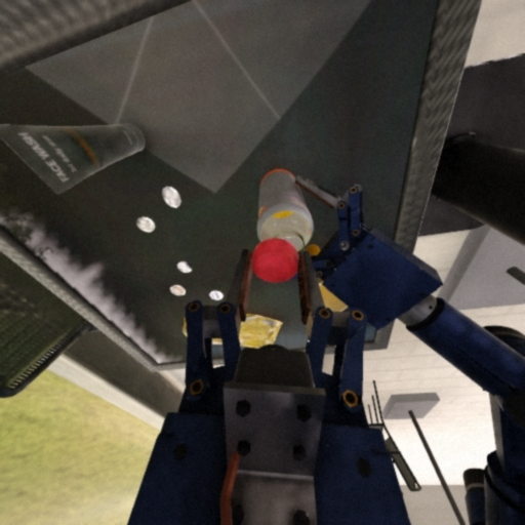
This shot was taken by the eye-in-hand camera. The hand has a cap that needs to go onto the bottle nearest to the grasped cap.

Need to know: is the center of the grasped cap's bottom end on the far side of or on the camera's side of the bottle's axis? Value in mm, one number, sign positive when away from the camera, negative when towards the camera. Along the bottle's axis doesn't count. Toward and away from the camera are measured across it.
-5.4

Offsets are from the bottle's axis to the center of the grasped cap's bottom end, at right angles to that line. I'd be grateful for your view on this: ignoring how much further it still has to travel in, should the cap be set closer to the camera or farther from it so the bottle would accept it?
farther

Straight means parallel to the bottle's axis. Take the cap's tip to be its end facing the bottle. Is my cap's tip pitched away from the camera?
No.

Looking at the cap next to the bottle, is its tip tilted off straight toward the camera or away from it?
Its tip is tilted off toward the camera.

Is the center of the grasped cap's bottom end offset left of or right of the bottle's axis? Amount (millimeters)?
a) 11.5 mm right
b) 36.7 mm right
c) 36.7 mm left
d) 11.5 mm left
d

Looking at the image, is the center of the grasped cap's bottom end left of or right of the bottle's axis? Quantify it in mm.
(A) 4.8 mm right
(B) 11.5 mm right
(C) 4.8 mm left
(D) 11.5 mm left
D

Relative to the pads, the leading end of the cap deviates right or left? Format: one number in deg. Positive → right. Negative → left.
0
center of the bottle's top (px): [288, 250]
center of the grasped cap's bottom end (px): [275, 253]
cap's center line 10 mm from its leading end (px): [275, 262]
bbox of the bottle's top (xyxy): [272, 236, 304, 263]
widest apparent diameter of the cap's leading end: 43 px
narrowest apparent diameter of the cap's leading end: 31 px
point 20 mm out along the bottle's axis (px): [290, 264]
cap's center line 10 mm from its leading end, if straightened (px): [275, 260]
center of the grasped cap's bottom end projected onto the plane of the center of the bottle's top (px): [275, 247]
